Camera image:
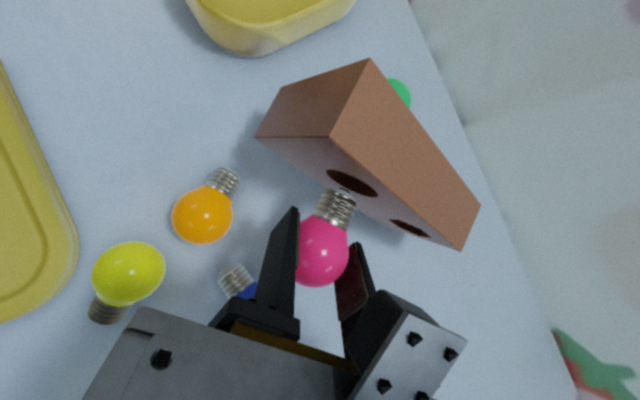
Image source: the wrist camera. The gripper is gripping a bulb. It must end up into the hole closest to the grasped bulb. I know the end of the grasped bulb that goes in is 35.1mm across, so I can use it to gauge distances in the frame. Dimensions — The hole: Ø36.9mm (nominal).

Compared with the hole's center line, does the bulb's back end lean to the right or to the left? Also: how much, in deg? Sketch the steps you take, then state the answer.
Leading end at (345,189)
50 mm back along its center line: (311,258)
If it were straight, that would be at (310,258)
The difference has a component of 1.1 px to the right
At about 1.57 px/mm, that's 1.1 / 1.57 = 0.7 mm
Its back end leans asin(0.7 / 50) = 1° that way, so its leading end points to the left
Answer: 1 deg right
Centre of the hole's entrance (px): (351,184)
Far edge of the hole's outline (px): (348,189)
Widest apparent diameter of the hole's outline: 57 px
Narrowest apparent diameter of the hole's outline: 13 px
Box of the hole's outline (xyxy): [326, 169, 377, 197]
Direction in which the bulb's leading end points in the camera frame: [0.44, -0.89, 0.11]
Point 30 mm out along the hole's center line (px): (330,225)
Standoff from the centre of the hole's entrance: 4.2 mm
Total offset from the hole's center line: 3.8 mm
